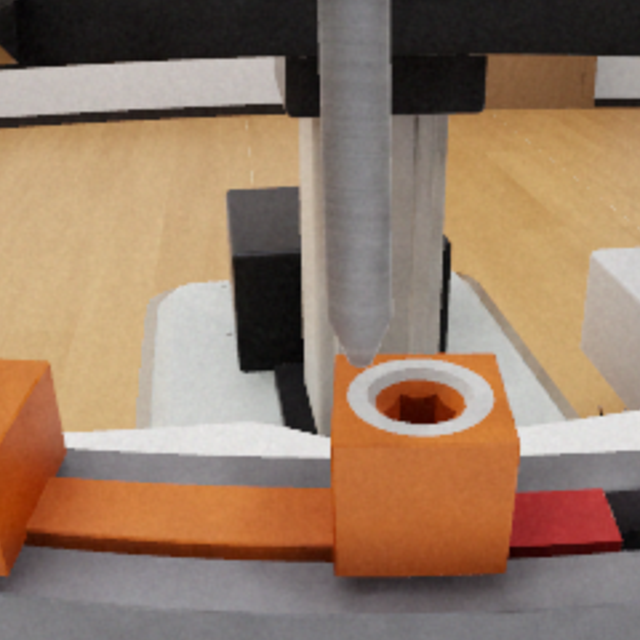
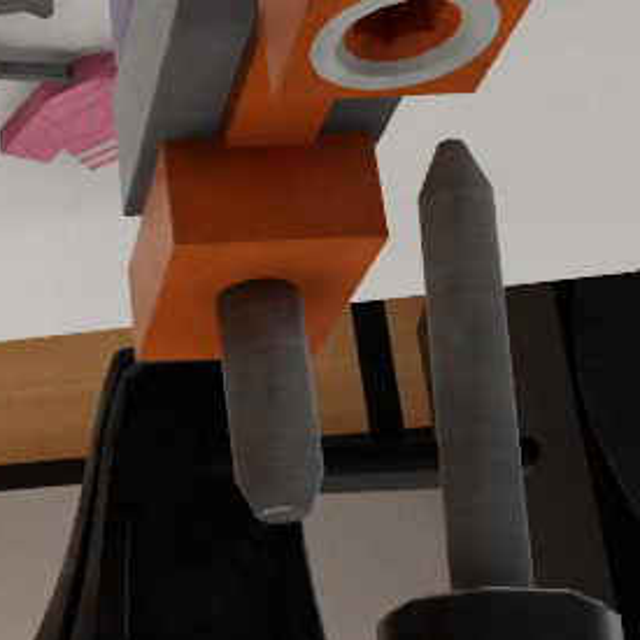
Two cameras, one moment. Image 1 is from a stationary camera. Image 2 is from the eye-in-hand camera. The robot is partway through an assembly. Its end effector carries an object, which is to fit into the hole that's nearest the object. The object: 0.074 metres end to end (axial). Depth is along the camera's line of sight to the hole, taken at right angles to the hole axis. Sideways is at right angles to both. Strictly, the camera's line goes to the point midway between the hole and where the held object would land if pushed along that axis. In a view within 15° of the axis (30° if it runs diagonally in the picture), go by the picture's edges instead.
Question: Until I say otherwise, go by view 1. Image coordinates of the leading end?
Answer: [361, 364]

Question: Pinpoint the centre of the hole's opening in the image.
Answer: [420, 394]

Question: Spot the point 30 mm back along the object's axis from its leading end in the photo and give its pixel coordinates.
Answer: [354, 39]

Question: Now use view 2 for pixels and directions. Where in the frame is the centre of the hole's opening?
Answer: [403, 39]

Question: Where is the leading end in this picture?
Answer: [450, 142]

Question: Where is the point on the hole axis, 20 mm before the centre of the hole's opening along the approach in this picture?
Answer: [441, 257]

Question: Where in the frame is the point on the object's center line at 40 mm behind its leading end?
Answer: [493, 607]

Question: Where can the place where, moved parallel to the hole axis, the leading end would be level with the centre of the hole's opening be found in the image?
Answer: [438, 78]

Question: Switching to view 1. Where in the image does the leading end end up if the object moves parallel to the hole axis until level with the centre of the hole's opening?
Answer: [361, 420]

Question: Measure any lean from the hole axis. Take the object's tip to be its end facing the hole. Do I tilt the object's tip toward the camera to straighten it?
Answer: No.

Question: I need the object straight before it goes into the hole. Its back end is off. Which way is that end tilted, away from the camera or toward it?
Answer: Away from the camera.

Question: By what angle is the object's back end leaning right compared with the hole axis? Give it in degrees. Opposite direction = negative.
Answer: -2

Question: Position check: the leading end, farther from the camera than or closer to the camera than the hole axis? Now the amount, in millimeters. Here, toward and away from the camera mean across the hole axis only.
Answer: closer, 5.1 mm

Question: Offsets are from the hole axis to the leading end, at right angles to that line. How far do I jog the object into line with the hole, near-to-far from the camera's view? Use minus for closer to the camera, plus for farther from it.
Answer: +5.1 mm

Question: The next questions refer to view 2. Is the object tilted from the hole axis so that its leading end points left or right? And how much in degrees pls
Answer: right, 4 degrees

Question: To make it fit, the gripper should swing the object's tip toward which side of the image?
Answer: Left
